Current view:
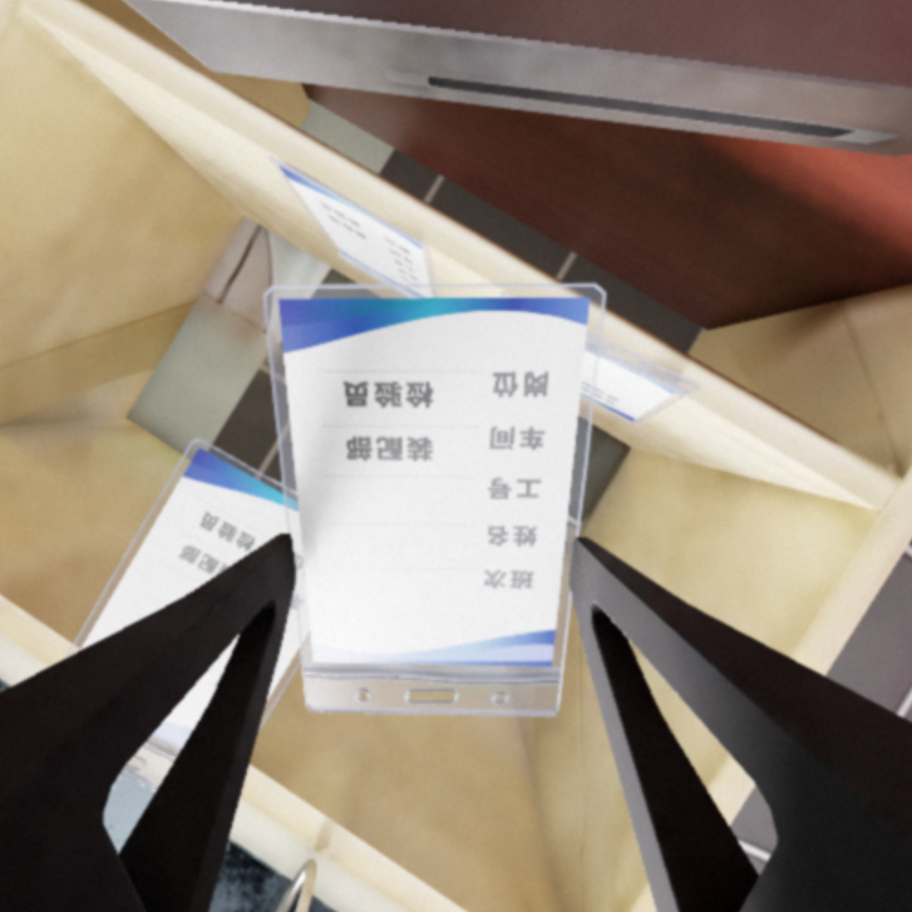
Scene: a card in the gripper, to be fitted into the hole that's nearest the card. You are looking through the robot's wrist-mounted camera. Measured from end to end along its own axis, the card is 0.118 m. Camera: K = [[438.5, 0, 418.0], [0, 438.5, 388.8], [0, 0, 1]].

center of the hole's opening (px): [638, 107]
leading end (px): [432, 283]
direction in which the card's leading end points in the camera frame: [-0.01, -0.96, -0.29]
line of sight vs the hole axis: 74 degrees
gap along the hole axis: 34.8 mm
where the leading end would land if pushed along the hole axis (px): [457, 85]
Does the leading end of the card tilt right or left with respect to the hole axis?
left
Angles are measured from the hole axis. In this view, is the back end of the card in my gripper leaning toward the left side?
No
